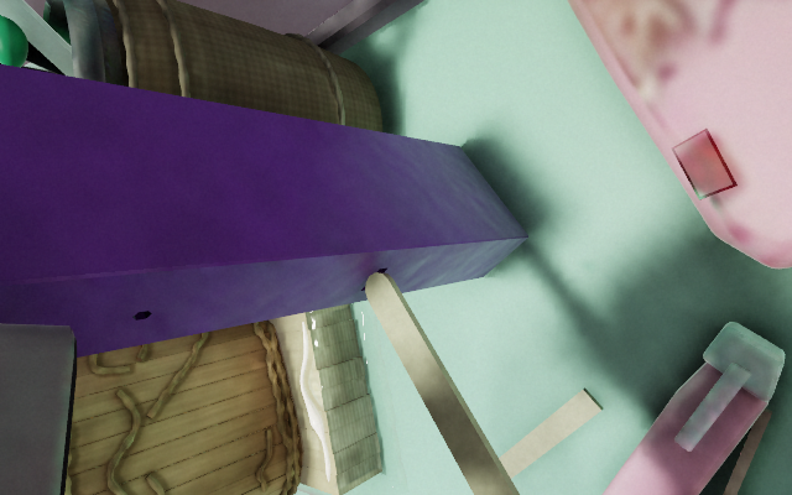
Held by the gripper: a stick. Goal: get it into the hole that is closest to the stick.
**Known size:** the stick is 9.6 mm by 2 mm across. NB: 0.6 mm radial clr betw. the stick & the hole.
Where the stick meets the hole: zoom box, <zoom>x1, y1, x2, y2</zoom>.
<zoom>290, 230, 450, 390</zoom>
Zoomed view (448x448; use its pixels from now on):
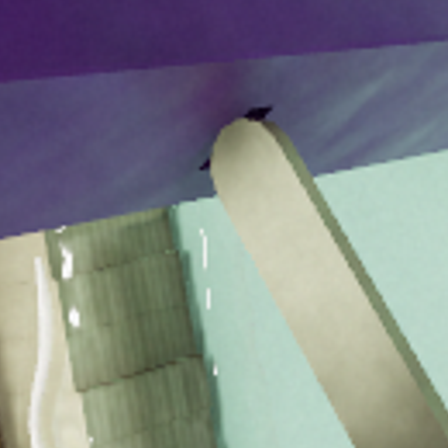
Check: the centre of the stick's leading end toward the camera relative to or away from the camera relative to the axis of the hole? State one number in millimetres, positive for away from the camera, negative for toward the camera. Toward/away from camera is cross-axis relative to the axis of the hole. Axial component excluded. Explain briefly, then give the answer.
Leading end at (230, 127), hole at (235, 138)
Gap along the axis ≈ 0.6 mm
Pushed straight in, it lands at (227, 121)
Its miss has a component of 18.7 px toward the camera
Scale that way ≈ 3.73 px/mm
Offset = 18.7 / 3.73 = 5.0 mm
Answer: -5.0
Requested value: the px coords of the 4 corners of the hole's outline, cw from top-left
(250, 108), (274, 105), (221, 166), (197, 170)
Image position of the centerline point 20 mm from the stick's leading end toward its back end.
(330, 305)
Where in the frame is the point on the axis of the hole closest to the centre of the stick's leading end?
(238, 143)
